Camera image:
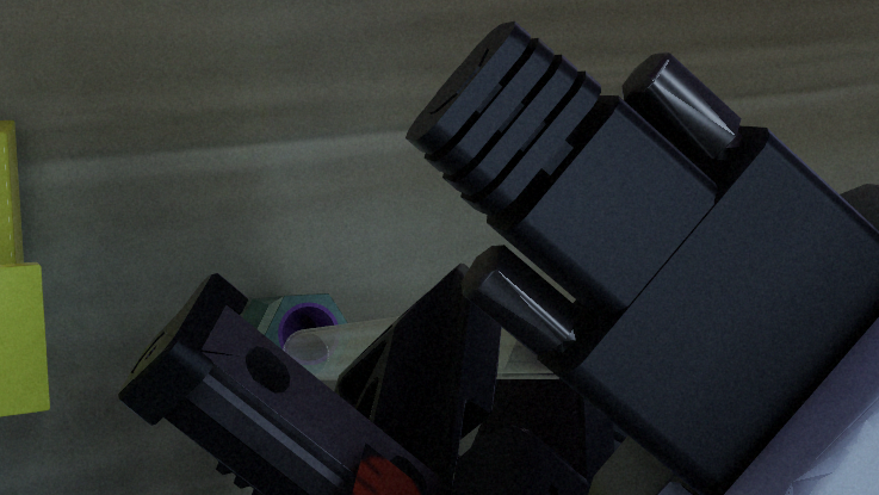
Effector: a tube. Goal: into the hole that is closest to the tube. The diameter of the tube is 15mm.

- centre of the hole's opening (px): x=309, y=333
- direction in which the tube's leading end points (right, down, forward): [-0.28, 0.15, 0.95]
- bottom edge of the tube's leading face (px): x=306, y=380
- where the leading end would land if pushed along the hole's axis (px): x=305, y=354
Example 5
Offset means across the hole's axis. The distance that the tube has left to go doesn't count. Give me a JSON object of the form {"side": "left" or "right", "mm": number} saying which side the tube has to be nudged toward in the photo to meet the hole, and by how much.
{"side": "right", "mm": 1}
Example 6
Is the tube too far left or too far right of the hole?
left
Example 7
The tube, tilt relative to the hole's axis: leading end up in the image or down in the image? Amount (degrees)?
1° down
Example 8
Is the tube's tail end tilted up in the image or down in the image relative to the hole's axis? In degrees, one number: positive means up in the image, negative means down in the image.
1
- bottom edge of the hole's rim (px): x=309, y=360
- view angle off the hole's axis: 7°
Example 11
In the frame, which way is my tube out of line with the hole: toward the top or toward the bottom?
bottom
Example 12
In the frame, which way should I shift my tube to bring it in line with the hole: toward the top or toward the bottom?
top
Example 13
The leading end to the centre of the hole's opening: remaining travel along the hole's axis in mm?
Can't tell exactly when looking along the axis: roughly 0 to 6 mm. A side view would settle it.
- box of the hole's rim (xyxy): [282, 306, 335, 360]
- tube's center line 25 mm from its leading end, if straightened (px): x=317, y=354
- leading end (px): x=306, y=354
